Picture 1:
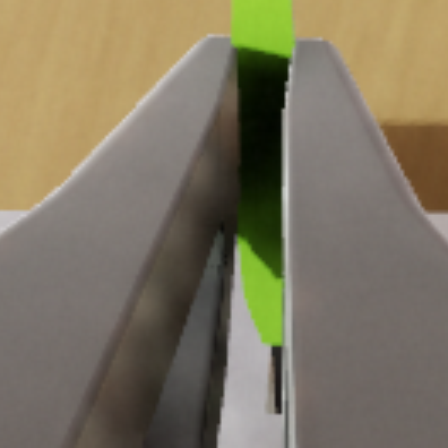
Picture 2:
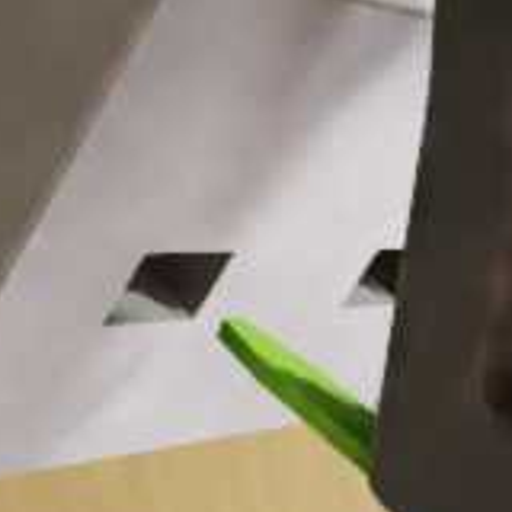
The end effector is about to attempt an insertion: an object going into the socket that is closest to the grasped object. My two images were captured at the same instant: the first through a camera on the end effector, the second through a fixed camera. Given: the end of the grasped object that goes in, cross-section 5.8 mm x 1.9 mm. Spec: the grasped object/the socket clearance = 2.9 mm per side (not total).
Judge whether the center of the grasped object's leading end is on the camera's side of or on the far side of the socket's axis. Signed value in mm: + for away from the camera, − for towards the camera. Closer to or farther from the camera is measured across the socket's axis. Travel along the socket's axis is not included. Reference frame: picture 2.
5
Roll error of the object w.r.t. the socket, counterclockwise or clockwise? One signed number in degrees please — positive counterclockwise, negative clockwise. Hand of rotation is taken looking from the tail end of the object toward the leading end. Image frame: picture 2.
2.4
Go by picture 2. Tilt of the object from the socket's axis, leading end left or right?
Left
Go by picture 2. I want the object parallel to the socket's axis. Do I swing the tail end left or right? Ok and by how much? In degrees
Left, 5.7°
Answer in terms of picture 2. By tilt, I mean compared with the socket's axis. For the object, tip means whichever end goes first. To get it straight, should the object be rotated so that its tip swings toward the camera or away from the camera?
Toward the camera
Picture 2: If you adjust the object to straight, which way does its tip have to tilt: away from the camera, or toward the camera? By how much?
Toward the camera, 4.2 degrees
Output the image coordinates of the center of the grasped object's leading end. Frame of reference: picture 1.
(274, 335)
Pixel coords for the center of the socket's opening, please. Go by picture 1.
(331, 378)
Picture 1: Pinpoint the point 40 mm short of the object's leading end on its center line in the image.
(253, 15)
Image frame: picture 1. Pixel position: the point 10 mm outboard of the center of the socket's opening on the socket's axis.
(327, 299)
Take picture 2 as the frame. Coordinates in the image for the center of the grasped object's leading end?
(227, 326)
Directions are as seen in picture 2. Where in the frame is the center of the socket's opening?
(170, 288)
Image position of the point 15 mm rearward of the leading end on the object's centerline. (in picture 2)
(346, 422)
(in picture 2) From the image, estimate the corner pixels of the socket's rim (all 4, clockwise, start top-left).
(145, 253), (235, 252), (193, 319), (102, 326)
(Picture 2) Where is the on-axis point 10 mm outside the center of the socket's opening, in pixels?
(244, 363)
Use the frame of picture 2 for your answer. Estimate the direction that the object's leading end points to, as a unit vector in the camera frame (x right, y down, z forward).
[-0.74, -0.55, 0.38]
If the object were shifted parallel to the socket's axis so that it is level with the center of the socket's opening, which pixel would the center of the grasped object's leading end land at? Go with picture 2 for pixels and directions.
(201, 299)
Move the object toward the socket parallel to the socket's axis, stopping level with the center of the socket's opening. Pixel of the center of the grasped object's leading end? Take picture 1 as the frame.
(276, 363)
